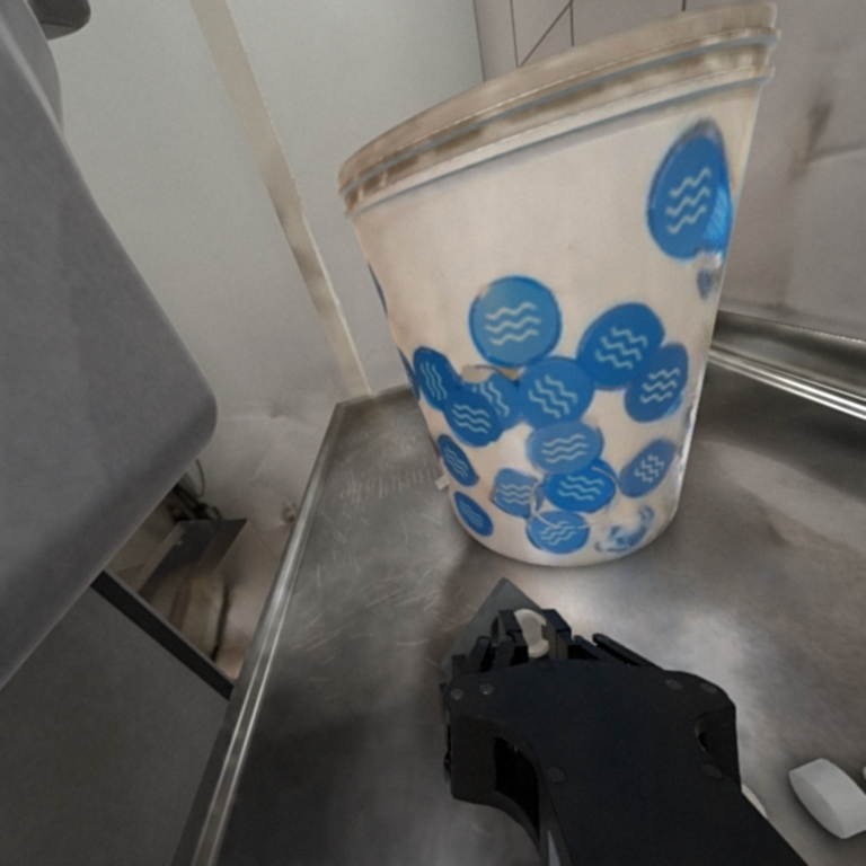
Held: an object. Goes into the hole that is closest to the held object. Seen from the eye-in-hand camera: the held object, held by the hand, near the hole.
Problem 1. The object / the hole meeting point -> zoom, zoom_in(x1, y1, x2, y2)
zoom_in(460, 560, 580, 680)
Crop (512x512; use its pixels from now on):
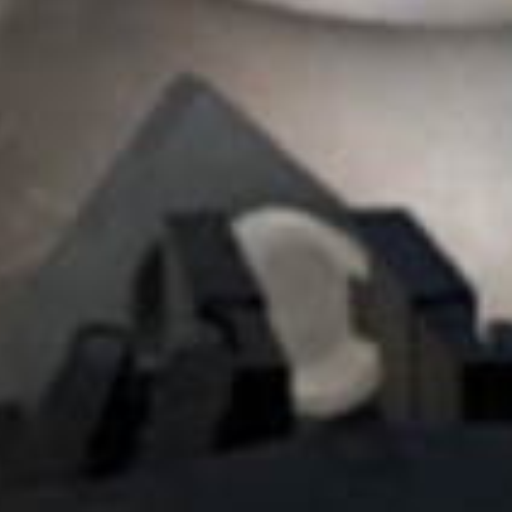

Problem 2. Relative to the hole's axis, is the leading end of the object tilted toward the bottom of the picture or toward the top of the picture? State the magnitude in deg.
Down, 1°

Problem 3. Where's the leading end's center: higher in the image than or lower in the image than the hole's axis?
Higher

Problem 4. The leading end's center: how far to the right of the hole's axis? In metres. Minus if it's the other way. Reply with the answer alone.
0.006

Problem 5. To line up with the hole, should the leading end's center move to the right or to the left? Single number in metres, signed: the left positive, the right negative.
0.006

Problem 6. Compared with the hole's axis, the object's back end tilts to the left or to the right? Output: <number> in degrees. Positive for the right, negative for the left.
-1
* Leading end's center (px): [280, 294]
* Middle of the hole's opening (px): [204, 308]
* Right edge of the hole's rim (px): [280, 308]
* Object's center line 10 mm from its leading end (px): [301, 310]
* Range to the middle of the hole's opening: 22.5 cm
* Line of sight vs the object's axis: 15°
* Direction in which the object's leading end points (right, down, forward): [0.01, 0.35, 0.94]
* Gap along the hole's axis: 0.014 m
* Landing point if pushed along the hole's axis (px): [252, 271]
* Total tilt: 2°
